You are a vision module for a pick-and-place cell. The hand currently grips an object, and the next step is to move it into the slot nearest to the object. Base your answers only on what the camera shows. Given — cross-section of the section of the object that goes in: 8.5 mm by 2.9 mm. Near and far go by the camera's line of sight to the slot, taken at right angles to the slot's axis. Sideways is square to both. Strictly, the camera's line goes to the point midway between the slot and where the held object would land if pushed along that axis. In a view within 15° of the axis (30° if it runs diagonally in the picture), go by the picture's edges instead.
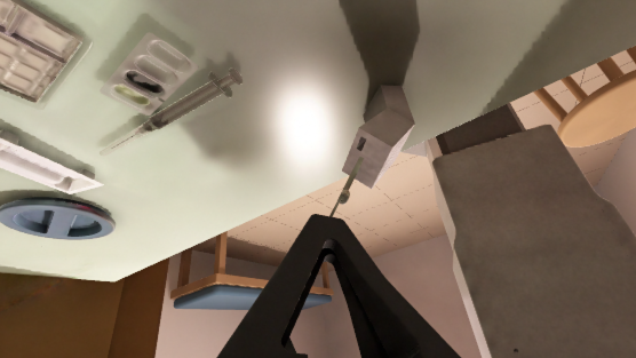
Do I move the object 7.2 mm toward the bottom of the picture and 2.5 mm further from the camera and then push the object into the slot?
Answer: No. That move goes the wrong way. Tilt the object's rear end 10° toward the top of the picture and 5° further from the camera, pivoting on its leading end. Move the object 7.2 mm toward the top of the picture and 2.5 mm further from the camera. Then guide it straight in.
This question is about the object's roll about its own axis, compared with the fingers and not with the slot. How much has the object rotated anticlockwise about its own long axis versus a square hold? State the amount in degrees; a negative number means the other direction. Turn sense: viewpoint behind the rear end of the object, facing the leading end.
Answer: 1
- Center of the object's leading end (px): (361, 159)
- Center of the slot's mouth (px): (361, 144)
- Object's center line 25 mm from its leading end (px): (350, 180)
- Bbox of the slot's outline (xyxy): [356, 136, 366, 151]
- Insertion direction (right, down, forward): [0.40, -0.48, 0.78]
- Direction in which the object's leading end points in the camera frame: [0.22, -0.57, 0.79]
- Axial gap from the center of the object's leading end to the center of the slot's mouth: 16.1 mm
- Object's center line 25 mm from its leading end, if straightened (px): (342, 176)
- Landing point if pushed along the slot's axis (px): (370, 150)
